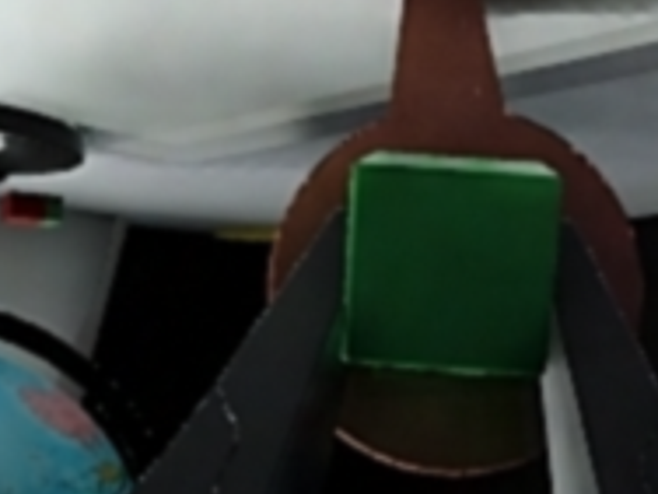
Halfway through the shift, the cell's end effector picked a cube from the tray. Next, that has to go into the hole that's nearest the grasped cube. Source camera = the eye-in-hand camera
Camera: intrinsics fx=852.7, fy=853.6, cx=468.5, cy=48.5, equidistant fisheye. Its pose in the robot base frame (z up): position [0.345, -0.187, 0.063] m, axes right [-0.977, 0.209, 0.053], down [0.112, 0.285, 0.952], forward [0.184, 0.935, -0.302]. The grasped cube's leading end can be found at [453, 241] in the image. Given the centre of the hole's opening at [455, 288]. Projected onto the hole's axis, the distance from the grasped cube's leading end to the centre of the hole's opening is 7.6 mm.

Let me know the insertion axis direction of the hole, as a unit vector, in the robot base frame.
[0.22, 0.97, 0.00]
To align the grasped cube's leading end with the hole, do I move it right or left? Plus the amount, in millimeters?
0 mm
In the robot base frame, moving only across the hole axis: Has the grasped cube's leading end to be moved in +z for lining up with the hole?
Yes
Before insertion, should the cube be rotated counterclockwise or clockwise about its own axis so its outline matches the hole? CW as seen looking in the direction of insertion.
Counterclockwise
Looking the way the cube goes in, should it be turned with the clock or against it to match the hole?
Against it
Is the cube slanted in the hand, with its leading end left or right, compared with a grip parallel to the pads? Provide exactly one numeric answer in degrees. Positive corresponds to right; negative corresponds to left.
0.0
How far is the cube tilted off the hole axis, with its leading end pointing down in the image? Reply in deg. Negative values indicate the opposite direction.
-13.5
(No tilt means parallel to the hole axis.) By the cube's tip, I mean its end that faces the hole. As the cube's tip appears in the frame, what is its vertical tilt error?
Tip tilted up
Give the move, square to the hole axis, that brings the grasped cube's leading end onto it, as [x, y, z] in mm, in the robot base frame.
[0.1, 0.0, 7.3]
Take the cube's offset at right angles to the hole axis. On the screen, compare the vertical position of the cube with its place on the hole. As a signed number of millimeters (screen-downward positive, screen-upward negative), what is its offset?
-7 mm
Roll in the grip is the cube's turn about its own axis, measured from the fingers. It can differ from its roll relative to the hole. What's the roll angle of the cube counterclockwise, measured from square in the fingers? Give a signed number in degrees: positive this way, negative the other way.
-0.8
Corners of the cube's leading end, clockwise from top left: [374, 151], [544, 163], [531, 327], [364, 315]
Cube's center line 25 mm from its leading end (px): [450, 270]
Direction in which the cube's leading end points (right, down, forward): [0.00, 0.07, 1.00]
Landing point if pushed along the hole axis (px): [453, 245]
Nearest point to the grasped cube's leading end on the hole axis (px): [455, 287]
